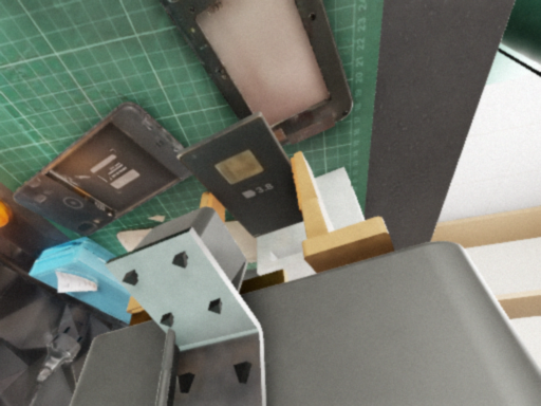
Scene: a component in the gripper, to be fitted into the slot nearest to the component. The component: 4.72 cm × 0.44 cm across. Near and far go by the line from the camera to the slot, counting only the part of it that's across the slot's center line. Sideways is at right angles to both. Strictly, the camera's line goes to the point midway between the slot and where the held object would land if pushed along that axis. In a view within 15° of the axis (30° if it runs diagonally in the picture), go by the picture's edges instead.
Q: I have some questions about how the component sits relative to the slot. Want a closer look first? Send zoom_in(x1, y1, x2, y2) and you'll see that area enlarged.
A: zoom_in(200, 70, 430, 300)
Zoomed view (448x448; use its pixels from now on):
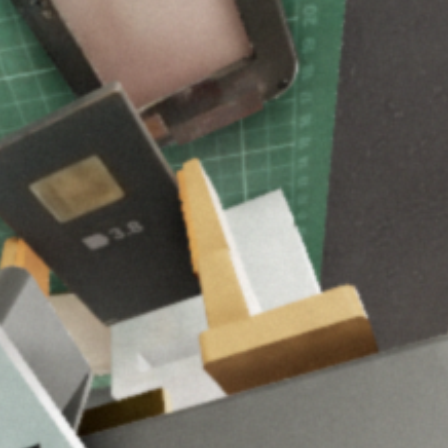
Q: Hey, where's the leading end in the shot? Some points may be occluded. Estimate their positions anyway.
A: [167, 302]
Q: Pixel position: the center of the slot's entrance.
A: [201, 342]
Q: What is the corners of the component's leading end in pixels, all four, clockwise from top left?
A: [105, 317], [234, 274], [236, 285], [105, 328]
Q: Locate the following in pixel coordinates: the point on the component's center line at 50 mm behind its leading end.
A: [88, 200]
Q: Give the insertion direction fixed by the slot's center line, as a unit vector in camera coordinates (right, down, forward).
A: [0.45, 0.60, 0.66]
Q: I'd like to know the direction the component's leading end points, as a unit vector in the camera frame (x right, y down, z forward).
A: [0.46, 0.60, 0.66]
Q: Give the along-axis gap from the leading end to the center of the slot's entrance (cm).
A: 3.1 cm
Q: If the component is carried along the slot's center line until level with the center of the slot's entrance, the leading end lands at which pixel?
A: [202, 348]
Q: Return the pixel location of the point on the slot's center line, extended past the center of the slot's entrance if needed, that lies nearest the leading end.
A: [166, 296]
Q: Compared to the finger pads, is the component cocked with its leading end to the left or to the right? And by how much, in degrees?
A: 0°
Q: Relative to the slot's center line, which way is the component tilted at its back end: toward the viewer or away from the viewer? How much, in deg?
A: 0°
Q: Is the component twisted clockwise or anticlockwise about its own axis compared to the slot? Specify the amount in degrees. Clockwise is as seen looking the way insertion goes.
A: clockwise, 1°
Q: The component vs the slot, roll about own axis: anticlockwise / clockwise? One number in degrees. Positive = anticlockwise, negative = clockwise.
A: -1
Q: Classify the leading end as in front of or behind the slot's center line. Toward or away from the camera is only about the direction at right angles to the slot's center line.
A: in front
